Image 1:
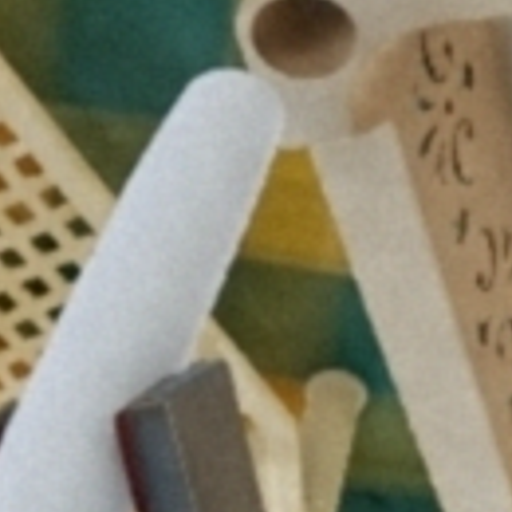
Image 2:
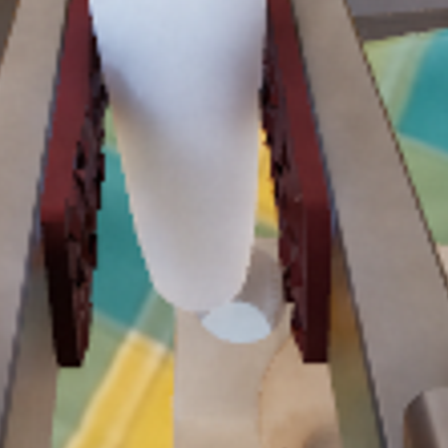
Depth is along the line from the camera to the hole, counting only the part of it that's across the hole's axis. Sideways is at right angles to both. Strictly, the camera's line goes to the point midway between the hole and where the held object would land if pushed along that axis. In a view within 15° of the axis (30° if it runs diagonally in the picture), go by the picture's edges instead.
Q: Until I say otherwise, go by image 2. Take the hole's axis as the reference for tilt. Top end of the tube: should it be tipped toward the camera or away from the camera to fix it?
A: toward
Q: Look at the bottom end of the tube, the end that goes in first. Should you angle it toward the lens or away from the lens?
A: away
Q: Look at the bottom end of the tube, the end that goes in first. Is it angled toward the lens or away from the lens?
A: toward
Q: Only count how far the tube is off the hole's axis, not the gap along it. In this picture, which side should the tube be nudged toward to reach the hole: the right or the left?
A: It should be nudged toward the right.
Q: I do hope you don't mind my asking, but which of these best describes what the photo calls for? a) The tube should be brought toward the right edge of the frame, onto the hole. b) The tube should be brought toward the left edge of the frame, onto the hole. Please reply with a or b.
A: a
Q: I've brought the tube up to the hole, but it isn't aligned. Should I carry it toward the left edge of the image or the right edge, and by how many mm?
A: The right edge, 7 mm
